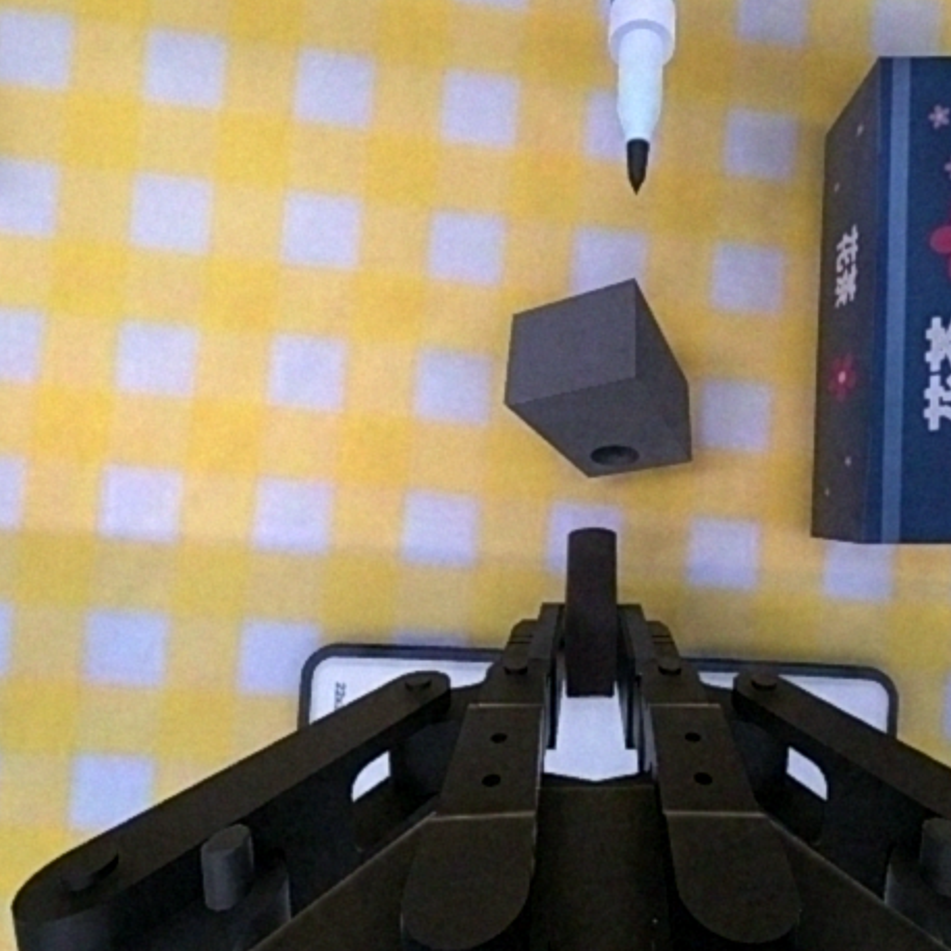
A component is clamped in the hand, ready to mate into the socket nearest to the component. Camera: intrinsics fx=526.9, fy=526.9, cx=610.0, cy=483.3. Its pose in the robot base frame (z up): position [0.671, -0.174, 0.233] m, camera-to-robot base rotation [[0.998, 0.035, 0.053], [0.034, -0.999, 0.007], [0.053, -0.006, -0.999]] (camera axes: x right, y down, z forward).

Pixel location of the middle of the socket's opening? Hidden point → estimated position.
x=614, y=456
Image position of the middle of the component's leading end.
x=591, y=534
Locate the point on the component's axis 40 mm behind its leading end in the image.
x=590, y=670
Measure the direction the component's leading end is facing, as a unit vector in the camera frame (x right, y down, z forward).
[-0.01, -0.89, 0.46]
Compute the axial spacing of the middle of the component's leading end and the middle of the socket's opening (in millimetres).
27.9 mm
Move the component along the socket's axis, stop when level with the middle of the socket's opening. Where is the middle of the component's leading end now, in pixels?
x=594, y=453
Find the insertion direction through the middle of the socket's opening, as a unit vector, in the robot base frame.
[0.00, 0.93, -0.38]
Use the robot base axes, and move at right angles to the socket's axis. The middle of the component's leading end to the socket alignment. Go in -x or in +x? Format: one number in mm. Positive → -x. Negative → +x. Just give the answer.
-7.0
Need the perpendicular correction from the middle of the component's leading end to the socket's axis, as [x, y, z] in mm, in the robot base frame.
[7.0, -0.5, -1.3]
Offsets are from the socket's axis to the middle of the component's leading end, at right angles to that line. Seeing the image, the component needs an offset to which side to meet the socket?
The right
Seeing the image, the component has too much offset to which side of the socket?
The left
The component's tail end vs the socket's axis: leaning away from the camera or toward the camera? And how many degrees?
Toward, 4.9 deg
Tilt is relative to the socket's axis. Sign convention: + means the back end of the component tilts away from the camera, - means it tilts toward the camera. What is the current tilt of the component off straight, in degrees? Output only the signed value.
-4.9
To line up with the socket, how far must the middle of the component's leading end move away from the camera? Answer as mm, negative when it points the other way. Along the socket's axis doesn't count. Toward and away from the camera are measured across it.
+1.7
